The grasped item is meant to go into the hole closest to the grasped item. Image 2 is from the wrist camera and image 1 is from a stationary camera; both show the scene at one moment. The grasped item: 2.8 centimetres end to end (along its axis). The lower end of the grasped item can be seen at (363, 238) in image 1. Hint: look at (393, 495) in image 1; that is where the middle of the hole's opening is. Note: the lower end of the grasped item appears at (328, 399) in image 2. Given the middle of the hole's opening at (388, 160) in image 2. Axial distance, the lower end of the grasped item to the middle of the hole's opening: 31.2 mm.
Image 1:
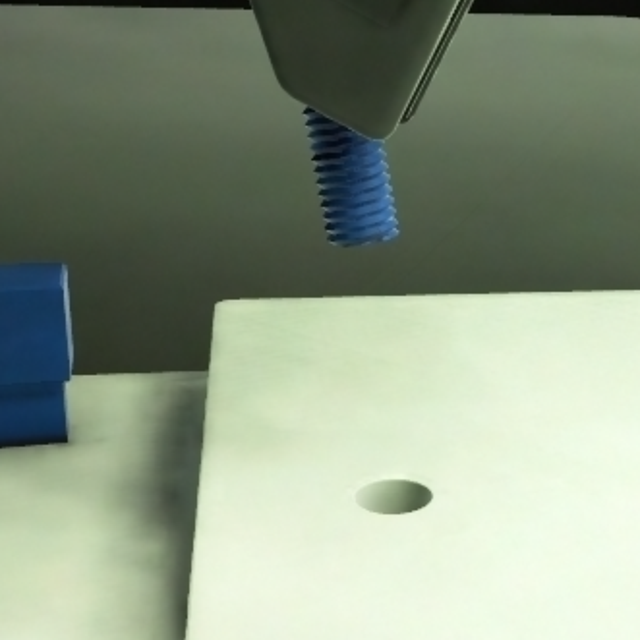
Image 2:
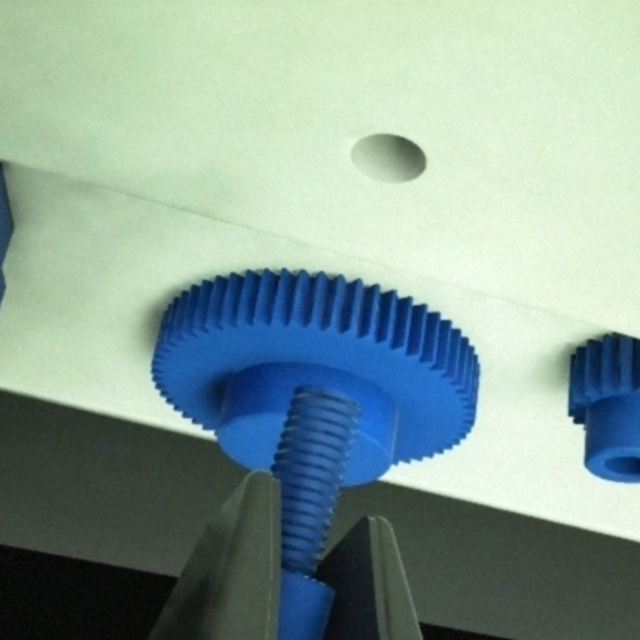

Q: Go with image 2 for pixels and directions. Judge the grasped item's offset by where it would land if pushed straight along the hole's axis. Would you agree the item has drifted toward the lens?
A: No
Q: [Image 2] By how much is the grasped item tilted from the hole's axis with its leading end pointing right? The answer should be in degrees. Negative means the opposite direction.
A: 7
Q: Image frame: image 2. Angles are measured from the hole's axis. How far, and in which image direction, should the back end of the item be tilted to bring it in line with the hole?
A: 7° to the right
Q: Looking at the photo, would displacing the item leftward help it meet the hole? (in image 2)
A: No
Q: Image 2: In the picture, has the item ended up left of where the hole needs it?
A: Yes
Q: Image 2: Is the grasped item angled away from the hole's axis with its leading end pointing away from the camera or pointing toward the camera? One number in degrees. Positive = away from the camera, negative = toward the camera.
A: -8
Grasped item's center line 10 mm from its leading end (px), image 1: (347, 149)
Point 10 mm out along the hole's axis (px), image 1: (393, 418)
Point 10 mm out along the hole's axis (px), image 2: (377, 229)
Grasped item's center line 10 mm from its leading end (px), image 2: (304, 484)
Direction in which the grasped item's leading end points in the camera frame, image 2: [0.26, -0.93, 0.27]
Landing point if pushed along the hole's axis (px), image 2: (366, 171)
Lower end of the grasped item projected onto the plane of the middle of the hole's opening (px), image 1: (364, 490)
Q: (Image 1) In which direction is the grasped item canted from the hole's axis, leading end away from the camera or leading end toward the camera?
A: Toward
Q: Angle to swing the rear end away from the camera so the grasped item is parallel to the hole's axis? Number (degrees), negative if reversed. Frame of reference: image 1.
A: -4
